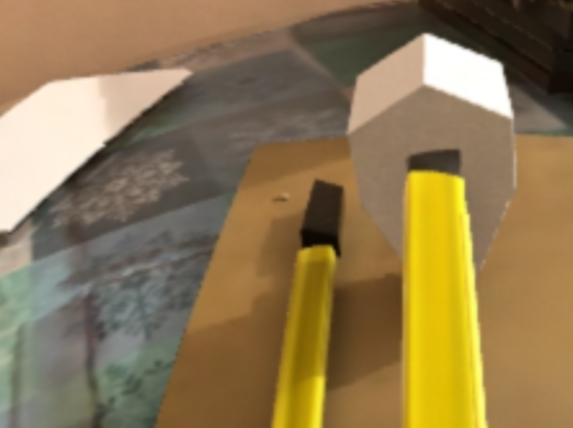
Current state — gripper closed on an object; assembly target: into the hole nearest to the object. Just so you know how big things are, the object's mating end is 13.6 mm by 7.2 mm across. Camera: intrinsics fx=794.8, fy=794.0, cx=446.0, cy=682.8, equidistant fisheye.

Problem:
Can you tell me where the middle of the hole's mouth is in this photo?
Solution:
[434, 163]
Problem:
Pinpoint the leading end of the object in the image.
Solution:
[434, 183]
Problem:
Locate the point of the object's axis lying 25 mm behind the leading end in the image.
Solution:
[436, 251]
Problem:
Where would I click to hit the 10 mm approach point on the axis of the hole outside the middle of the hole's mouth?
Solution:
[434, 180]
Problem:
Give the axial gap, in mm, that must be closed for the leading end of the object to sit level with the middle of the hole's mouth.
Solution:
26.8 mm
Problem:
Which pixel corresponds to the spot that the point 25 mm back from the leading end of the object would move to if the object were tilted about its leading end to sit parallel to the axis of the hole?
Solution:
[435, 237]
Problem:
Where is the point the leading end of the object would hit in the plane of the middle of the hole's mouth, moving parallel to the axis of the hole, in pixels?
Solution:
[433, 136]
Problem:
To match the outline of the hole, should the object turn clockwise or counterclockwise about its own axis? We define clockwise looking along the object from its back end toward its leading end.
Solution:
counterclockwise
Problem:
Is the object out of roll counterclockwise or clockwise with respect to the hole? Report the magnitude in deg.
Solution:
16° clockwise
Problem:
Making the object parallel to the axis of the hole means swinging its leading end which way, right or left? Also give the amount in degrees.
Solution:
0°
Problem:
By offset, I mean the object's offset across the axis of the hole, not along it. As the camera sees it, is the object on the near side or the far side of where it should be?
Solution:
the near side
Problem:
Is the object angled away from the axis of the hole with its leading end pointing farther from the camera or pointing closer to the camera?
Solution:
closer
